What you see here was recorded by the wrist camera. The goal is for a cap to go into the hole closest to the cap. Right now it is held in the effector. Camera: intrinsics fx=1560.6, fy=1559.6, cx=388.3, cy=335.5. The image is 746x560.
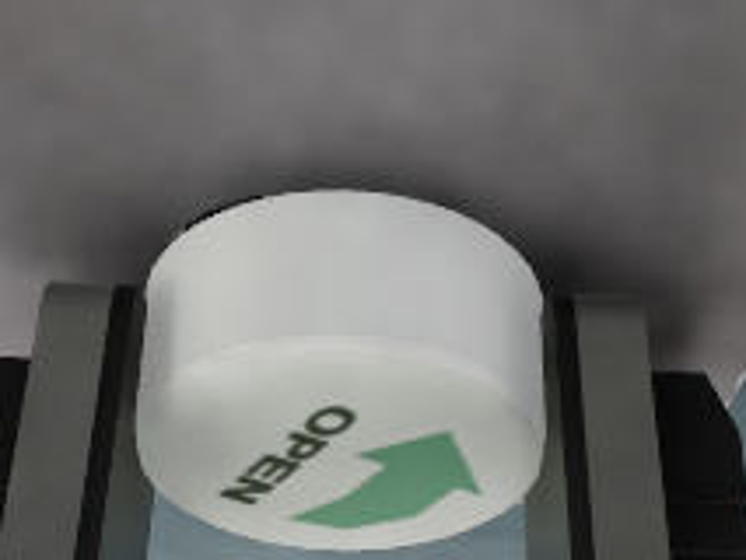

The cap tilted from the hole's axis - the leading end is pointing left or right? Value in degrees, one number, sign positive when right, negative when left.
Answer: -7
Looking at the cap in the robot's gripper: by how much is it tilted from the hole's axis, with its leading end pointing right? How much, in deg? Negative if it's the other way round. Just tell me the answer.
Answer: -7
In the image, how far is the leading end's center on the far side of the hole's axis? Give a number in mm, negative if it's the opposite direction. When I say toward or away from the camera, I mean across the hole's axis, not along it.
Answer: -4
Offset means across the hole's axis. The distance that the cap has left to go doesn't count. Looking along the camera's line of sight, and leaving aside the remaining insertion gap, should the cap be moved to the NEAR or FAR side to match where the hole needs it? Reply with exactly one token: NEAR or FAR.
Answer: FAR
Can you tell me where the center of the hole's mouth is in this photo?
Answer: (348, 319)
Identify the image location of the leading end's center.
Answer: (344, 314)
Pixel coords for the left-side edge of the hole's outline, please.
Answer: (153, 283)
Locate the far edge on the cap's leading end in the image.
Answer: (326, 414)
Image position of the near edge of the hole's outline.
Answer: (371, 196)
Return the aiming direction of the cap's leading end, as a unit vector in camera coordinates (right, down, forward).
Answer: [0.01, -0.83, 0.55]
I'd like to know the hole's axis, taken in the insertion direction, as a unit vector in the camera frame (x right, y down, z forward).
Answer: [0.13, -0.82, 0.56]
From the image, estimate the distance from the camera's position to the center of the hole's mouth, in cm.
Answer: 13.1 cm
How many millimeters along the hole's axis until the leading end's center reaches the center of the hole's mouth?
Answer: 2 mm
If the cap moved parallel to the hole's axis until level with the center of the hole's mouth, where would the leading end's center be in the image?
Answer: (348, 293)
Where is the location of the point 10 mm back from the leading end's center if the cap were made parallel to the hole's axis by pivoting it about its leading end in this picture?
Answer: (325, 418)
